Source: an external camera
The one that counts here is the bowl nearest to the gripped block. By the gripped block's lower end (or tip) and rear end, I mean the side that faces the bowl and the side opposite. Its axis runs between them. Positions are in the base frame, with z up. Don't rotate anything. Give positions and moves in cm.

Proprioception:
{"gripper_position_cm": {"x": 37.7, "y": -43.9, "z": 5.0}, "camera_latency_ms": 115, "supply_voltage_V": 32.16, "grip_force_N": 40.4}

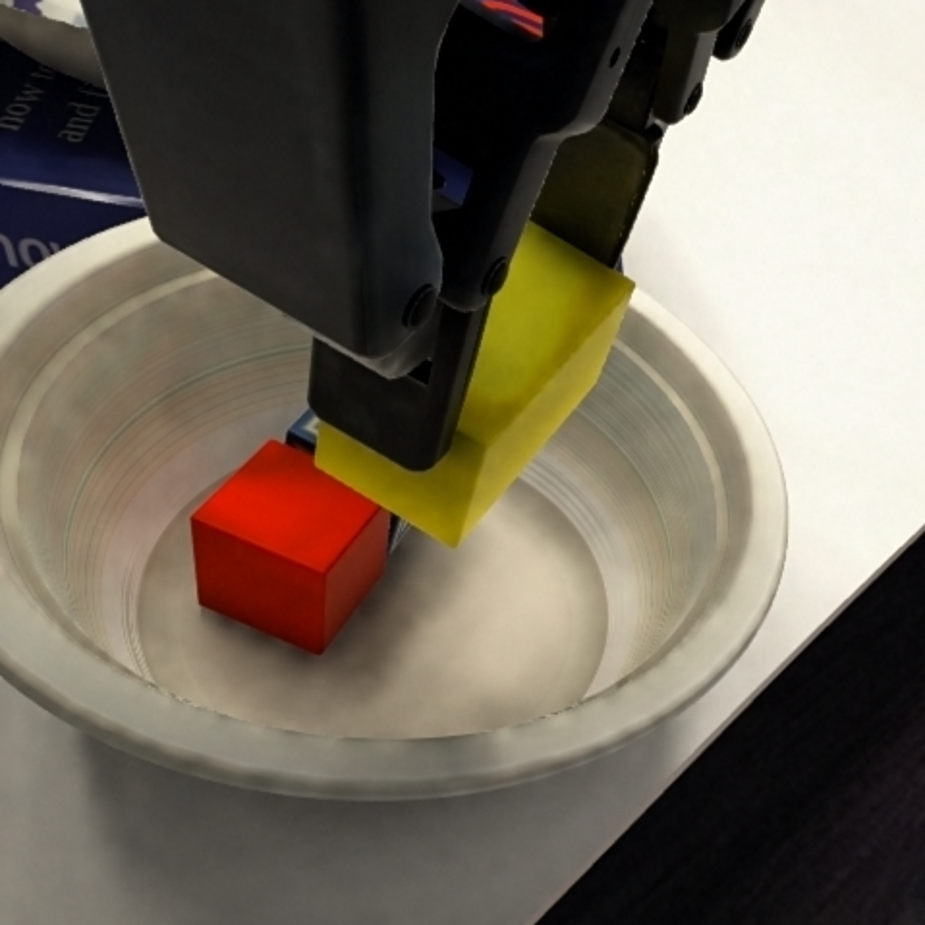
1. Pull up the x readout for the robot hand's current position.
37.7 cm

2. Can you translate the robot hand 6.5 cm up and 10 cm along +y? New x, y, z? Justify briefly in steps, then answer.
Now at {"x": 37.7, "y": -43.9, "z": 5.0}
Move by {"x": 0.0, "y": 10.0, "z": 6.5}
x: 37.7 + 0.0 = 37.7
y: -43.9 + 10.0 = -33.9
z: 5.0 + 6.5 = 11.5
So: {"x": 37.7, "y": -33.9, "z": 11.5}

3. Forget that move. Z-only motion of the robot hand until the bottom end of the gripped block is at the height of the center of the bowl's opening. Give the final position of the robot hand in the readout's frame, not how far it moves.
{"x": 37.7, "y": -43.9, "z": 4.5}
